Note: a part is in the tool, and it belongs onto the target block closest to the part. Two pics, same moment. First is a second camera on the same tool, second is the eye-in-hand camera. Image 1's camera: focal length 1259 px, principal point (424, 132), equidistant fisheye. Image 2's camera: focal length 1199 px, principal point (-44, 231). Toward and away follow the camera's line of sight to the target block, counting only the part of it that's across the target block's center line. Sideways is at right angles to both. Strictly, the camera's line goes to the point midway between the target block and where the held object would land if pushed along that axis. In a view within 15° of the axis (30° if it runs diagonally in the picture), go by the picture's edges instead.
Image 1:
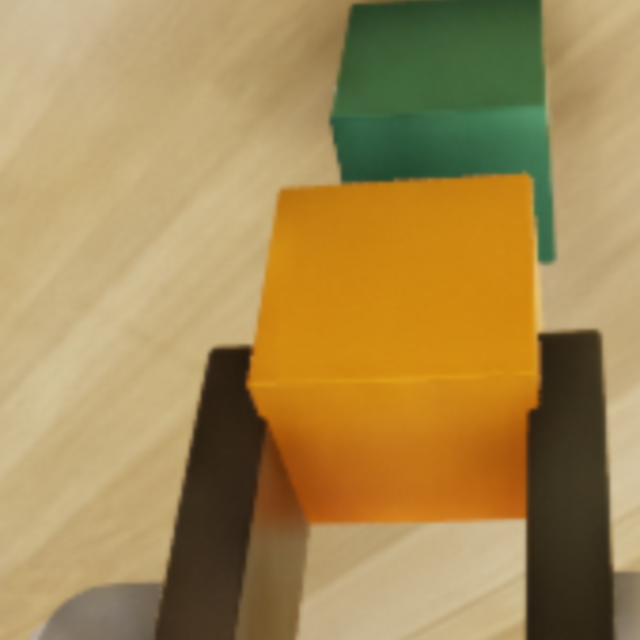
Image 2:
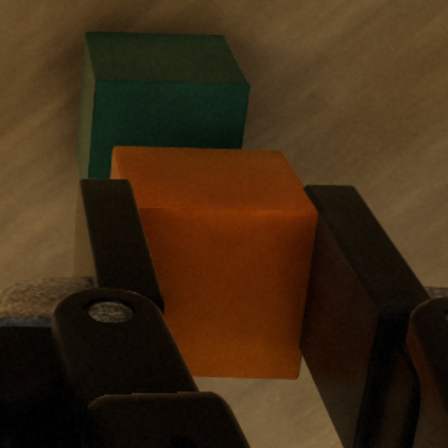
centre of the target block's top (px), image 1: (447, 196)
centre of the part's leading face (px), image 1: (418, 261)
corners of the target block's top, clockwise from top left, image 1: (326, 118), (547, 105), (557, 266), (358, 275)
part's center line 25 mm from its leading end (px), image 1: (407, 455)
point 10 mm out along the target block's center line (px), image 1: (444, 252)
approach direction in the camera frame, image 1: [0.05, -0.62, 0.78]
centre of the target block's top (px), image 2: (165, 153)
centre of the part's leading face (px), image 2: (189, 224)
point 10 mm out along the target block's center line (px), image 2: (173, 179)
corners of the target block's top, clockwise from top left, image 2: (95, 79), (252, 84), (232, 223), (84, 219)
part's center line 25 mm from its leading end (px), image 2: (216, 295)
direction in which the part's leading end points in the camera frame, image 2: [0.03, -0.40, 0.92]
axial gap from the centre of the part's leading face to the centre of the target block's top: 16 mm
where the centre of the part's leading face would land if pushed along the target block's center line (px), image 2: (175, 180)
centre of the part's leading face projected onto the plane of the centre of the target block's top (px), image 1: (425, 166)
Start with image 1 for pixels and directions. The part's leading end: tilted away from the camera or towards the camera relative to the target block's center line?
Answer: towards
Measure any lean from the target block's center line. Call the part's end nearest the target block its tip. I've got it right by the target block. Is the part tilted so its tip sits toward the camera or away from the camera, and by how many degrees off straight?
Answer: Tip toward the camera, 5°
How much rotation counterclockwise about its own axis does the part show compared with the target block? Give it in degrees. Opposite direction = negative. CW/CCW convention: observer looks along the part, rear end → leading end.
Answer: 0
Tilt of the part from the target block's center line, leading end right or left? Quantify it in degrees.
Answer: left, 1 deg
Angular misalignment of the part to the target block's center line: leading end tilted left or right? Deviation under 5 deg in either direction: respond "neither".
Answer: neither
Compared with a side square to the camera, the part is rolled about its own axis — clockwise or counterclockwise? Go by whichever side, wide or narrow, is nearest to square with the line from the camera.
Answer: counterclockwise
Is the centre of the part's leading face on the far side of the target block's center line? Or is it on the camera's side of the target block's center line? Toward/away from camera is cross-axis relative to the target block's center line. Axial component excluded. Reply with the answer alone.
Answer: camera's side
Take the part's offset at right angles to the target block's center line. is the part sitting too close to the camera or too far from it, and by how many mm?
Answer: too close to the camera, 4 mm
